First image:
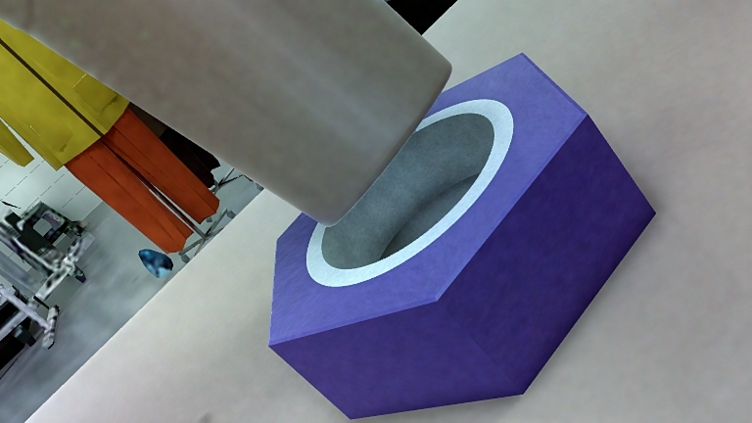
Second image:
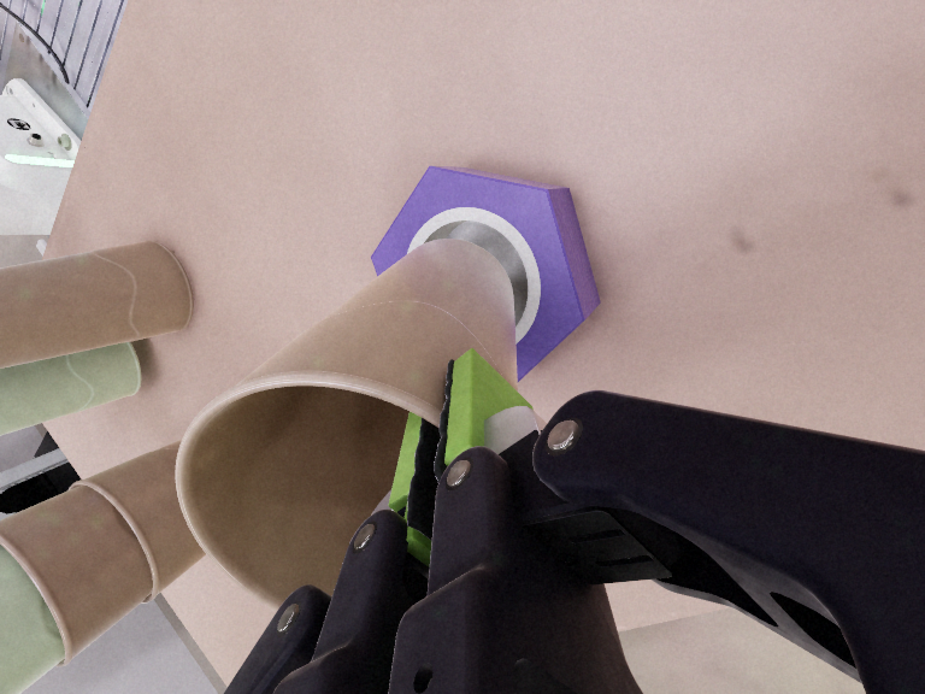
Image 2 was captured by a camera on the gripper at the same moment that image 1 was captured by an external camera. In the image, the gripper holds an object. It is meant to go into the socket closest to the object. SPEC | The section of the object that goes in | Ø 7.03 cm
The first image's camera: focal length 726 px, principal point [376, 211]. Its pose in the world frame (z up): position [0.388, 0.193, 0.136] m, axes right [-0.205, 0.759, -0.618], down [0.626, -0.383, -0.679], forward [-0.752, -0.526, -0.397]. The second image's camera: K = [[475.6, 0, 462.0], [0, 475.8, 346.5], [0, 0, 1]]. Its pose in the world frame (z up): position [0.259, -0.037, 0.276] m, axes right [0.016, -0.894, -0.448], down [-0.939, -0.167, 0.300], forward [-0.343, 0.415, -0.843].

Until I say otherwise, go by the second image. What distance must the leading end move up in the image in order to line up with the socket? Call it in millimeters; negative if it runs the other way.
3
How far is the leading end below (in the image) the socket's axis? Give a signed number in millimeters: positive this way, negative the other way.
3
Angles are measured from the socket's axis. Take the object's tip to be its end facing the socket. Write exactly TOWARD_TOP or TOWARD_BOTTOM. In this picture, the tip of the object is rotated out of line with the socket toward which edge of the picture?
TOWARD_TOP
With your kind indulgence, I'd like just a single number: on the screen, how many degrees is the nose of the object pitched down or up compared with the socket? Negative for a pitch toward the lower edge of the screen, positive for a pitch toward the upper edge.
+15°
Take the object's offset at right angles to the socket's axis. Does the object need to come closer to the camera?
Yes.
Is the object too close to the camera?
No.
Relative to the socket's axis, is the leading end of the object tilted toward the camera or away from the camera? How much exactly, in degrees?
Away, 13°
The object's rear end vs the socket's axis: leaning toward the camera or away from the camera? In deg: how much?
Toward, 13°
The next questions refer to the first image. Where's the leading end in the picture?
[390, 148]
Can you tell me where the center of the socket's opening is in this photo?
[403, 187]
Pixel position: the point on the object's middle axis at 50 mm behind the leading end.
[267, 52]
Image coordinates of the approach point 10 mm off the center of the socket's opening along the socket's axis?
[384, 166]
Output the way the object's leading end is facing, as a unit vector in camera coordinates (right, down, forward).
[0.79, 0.60, 0.12]
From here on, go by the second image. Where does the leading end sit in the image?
[452, 298]
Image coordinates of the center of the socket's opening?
[467, 285]
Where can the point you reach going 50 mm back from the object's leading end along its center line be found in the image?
[433, 338]
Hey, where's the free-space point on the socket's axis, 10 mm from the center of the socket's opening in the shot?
[459, 289]
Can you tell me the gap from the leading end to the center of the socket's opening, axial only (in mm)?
12 mm
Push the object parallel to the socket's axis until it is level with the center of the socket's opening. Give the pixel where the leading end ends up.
[462, 293]
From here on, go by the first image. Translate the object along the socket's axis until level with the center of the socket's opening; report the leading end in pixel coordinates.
[413, 174]
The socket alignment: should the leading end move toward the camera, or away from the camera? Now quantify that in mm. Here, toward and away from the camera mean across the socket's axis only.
Toward, 3 mm
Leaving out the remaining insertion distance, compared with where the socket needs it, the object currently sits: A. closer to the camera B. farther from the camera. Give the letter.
B
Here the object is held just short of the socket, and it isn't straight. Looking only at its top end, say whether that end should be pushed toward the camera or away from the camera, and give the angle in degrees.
Toward the camera, 16°
